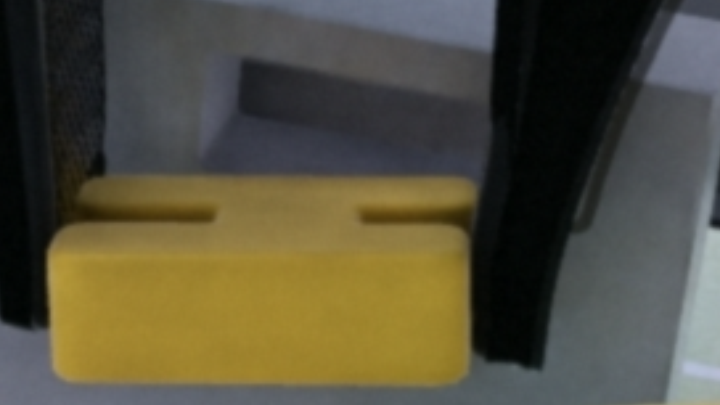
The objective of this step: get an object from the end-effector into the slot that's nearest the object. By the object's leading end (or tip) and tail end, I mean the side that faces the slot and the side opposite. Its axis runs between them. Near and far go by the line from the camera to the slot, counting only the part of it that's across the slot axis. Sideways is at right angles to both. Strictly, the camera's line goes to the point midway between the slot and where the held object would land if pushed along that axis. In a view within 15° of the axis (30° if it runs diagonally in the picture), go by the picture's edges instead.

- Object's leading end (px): [282, 234]
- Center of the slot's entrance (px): [387, 146]
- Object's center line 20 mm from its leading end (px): [259, 311]
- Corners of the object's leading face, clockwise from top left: [88, 172], [475, 173], [476, 296], [94, 293]
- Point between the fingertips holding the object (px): [273, 304]
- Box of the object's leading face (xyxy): [88, 172, 476, 296]
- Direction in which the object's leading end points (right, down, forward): [0.10, -0.31, 0.94]
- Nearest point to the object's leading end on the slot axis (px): [345, 218]
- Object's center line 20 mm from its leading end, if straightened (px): [218, 336]
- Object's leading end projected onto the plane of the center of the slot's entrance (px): [328, 162]

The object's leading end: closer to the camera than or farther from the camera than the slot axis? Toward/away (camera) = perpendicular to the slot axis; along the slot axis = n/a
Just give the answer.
Farther

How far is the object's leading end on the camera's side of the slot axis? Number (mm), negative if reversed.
-4.5

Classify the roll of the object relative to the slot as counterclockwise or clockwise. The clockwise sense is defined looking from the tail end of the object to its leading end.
Counterclockwise

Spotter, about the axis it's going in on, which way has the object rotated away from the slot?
Counterclockwise

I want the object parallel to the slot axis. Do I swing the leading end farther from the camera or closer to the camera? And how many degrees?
Closer, 10.7 degrees

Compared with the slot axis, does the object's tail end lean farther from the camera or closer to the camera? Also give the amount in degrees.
Closer, 10.7 degrees

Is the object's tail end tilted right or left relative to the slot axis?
Right

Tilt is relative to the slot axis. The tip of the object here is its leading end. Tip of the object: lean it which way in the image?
Right

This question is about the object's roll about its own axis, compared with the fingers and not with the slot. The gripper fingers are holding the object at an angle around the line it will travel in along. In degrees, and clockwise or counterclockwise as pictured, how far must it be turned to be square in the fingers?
4.1 degrees, clockwise

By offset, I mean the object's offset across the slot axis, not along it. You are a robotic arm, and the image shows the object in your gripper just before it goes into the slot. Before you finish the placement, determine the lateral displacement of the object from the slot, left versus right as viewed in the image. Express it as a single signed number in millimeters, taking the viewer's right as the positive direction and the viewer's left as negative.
-3.9 mm

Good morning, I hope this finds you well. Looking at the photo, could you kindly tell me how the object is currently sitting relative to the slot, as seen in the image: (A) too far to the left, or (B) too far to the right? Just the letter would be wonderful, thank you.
A
